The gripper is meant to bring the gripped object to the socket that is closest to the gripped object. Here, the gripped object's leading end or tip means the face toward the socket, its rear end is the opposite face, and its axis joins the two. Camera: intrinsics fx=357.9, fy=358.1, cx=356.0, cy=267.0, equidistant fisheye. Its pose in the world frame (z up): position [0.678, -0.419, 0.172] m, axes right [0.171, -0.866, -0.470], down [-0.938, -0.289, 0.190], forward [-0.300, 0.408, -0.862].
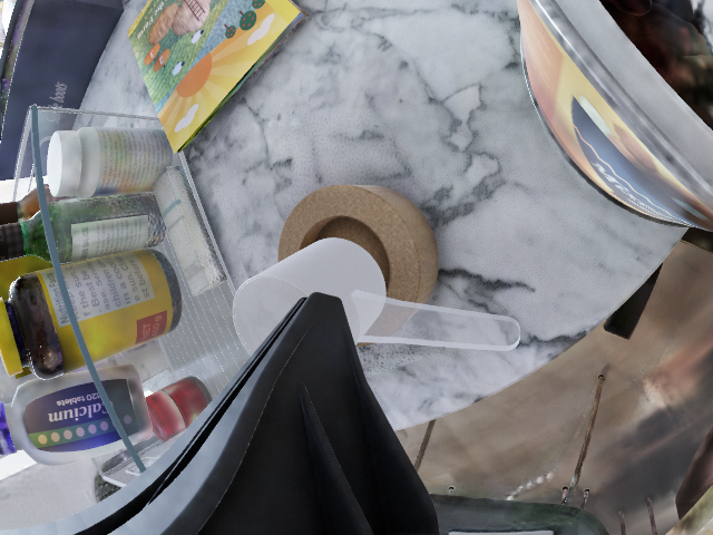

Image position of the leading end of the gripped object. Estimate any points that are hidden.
(342, 283)

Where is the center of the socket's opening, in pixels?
(340, 268)

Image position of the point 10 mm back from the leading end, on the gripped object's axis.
(331, 291)

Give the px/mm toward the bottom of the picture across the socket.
2.1

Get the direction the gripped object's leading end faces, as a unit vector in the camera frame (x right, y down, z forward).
[0.43, -0.35, 0.83]

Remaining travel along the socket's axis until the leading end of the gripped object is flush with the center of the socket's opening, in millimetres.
5 mm

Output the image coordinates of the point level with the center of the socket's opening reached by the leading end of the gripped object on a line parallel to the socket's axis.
(348, 280)

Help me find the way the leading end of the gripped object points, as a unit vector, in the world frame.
[0.15, 0.07, -0.99]

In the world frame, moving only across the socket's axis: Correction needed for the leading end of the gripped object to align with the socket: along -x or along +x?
+x

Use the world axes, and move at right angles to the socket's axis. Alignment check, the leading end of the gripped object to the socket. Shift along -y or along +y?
+y

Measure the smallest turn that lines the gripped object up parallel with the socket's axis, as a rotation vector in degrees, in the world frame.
[-4, 9, 0]

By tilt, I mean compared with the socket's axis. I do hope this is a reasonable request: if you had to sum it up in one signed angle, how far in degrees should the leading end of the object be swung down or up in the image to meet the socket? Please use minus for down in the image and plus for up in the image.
-9°

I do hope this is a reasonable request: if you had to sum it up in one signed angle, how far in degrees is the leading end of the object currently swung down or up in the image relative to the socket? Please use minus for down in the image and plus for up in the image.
+9°

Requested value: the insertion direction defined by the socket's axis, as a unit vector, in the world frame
[0.00, 0.00, -1.00]

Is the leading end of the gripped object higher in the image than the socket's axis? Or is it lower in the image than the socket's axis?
Lower
